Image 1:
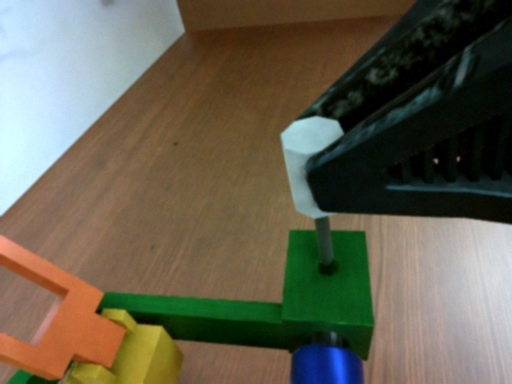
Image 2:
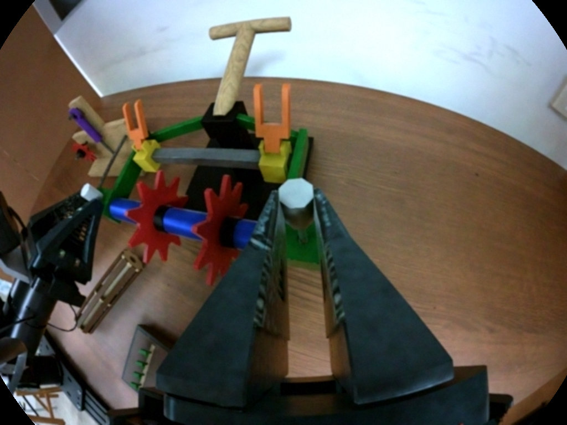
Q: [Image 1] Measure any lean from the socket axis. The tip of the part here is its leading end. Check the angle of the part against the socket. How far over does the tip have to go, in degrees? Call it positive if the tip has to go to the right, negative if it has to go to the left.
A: -3.0°
